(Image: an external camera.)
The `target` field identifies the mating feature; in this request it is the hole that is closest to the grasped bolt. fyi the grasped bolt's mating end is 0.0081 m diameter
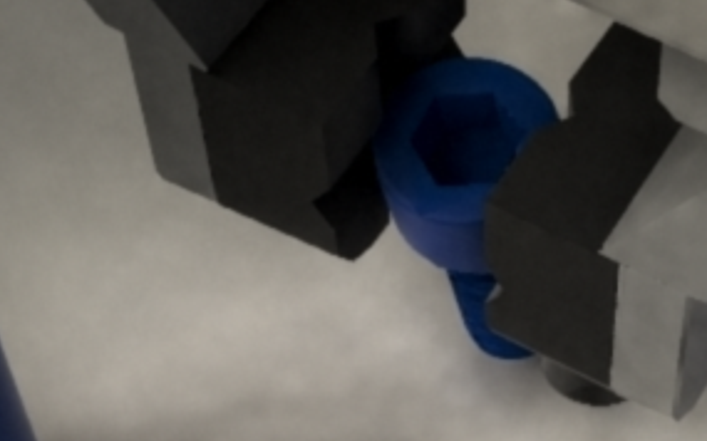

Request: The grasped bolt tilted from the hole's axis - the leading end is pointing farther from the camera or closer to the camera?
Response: farther
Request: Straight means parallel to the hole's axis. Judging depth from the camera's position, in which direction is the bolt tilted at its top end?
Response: Toward the camera's position
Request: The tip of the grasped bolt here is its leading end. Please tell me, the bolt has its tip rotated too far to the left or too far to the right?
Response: Too far to the right.
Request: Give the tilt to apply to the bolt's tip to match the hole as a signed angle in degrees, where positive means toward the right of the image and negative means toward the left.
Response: -5°
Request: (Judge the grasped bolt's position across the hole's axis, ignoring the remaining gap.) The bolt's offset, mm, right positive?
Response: -6.5 mm
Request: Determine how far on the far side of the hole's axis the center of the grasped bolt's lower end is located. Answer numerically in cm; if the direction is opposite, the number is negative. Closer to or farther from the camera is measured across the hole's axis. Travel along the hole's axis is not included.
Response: 0.32
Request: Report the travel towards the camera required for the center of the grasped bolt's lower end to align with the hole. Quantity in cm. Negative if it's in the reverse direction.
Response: 0.32
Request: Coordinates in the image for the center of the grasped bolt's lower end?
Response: [515, 312]
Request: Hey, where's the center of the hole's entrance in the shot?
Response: [599, 358]
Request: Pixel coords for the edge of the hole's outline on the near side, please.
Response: [601, 404]
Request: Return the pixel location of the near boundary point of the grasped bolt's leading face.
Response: [517, 360]
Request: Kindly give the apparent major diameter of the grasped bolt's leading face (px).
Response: 104 px
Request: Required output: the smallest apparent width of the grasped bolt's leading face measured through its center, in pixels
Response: 93 px
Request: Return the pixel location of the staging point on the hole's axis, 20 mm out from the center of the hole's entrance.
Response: [601, 186]
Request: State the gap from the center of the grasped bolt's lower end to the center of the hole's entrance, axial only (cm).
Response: 0.20 cm
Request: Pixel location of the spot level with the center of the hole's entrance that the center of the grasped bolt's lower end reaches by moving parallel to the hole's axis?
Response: [516, 328]
